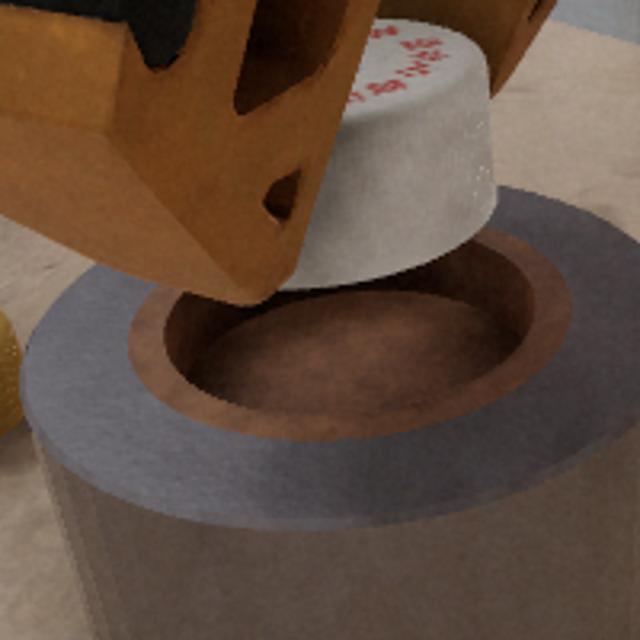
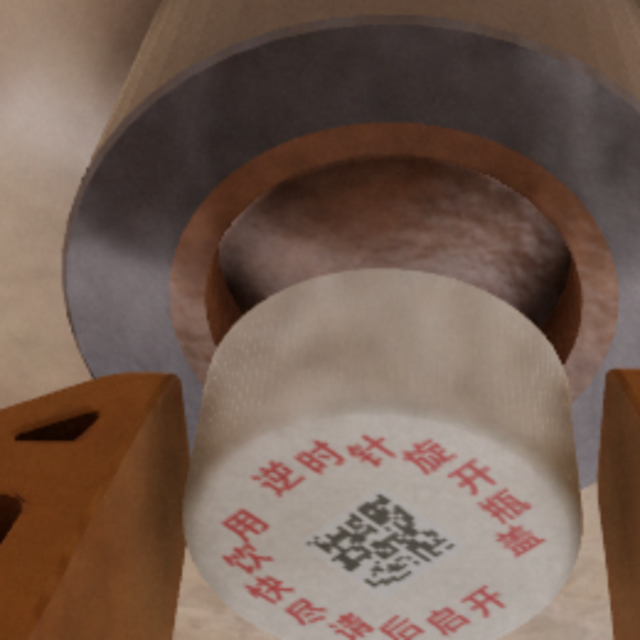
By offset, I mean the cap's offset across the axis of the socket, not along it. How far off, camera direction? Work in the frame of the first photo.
1.1 mm too far from the camera.
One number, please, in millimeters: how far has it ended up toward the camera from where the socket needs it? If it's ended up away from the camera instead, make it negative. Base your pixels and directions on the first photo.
-1.1 mm
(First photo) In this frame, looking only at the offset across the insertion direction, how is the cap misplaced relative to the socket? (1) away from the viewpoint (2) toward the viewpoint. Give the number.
1
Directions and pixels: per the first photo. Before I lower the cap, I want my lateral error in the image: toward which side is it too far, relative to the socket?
The left.
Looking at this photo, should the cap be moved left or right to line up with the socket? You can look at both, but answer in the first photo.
It should be moved right.
